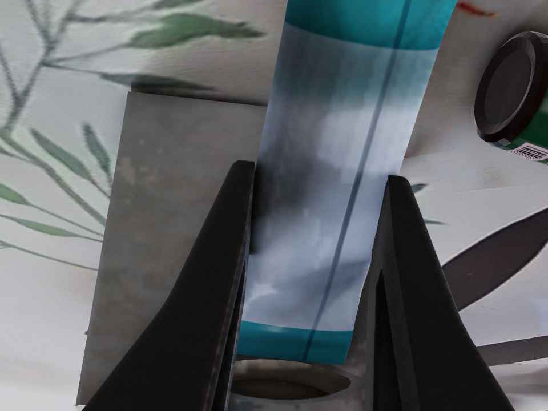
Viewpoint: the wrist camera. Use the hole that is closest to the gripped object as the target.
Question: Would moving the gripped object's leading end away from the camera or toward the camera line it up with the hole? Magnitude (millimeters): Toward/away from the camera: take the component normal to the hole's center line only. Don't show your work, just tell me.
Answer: Toward, 4 mm

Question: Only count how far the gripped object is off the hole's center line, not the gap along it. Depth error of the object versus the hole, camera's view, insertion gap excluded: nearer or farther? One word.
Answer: farther

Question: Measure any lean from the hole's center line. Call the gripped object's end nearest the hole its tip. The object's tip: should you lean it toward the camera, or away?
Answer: away

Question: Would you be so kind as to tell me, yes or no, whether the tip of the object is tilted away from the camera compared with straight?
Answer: No

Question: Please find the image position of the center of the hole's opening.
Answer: [276, 379]

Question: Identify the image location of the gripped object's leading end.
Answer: [281, 357]

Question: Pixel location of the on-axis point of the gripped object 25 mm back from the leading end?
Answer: [304, 266]

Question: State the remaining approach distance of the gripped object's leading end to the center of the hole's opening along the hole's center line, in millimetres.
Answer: 2 mm

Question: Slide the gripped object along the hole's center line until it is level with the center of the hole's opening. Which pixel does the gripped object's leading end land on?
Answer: [280, 360]

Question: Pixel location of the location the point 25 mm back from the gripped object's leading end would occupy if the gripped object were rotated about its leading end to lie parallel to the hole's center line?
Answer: [297, 306]

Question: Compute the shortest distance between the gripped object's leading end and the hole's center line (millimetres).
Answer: 4 mm
